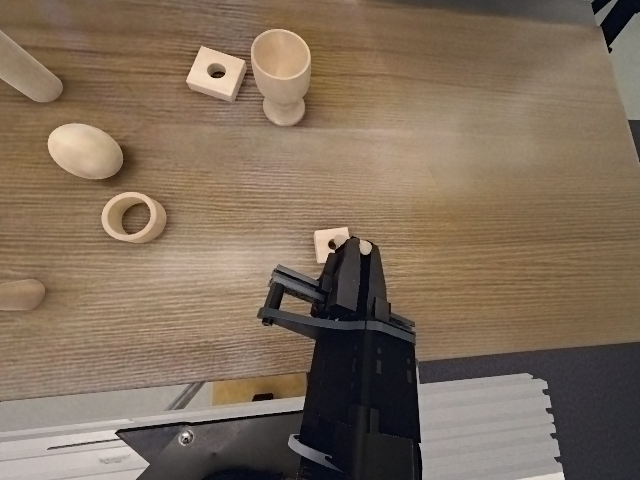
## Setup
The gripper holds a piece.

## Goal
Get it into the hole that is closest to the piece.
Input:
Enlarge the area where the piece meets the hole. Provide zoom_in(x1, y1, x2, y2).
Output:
zoom_in(300, 200, 400, 300)
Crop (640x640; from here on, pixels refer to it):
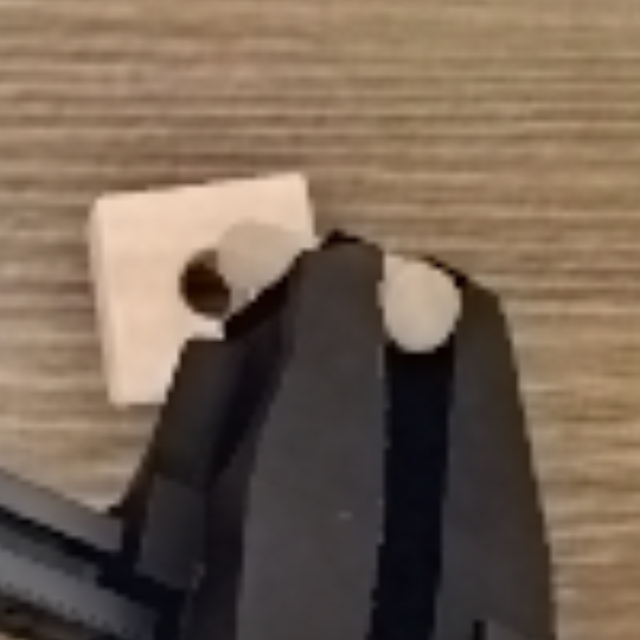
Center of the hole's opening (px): [216, 282]
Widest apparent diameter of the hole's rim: 73 px
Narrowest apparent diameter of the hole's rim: 70 px
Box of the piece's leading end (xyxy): [216, 219, 278, 285]
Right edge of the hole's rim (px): [252, 283]
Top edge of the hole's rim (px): [215, 246]
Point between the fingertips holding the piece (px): [350, 310]
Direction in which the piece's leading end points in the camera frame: [-0.28, -0.10, 0.96]
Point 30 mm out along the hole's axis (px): [261, 247]
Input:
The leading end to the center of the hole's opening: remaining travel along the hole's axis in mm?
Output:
Hard to tell when looking along the axis: about 0 to 10 mm. A side view would help.
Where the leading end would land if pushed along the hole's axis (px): [241, 257]
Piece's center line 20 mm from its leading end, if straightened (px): [280, 226]
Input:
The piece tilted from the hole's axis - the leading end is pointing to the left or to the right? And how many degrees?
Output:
10 degrees left
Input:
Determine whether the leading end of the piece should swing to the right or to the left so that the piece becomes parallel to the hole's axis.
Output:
Right
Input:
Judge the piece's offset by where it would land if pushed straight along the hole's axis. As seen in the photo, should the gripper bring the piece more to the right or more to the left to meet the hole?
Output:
It should bring it more to the left.
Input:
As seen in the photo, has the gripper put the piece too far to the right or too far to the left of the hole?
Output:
It has put it too far to the right.
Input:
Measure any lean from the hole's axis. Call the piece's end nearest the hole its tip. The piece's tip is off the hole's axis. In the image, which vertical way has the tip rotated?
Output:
Up
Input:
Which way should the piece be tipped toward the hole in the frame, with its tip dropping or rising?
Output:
dropping
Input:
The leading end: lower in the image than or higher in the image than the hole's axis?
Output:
Higher
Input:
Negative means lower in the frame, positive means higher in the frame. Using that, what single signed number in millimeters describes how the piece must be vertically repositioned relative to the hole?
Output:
-3.5 mm
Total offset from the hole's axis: 5.0 mm
